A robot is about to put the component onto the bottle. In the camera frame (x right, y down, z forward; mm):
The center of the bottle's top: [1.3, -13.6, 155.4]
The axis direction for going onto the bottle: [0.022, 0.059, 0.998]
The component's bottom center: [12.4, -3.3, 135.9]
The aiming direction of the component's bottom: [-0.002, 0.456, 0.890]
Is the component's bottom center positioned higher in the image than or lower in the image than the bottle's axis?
lower

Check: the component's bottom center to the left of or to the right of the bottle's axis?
right

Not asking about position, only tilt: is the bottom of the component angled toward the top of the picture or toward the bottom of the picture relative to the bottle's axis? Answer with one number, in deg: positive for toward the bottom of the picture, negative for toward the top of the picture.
24

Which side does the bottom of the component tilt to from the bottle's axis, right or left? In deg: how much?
1 degree left
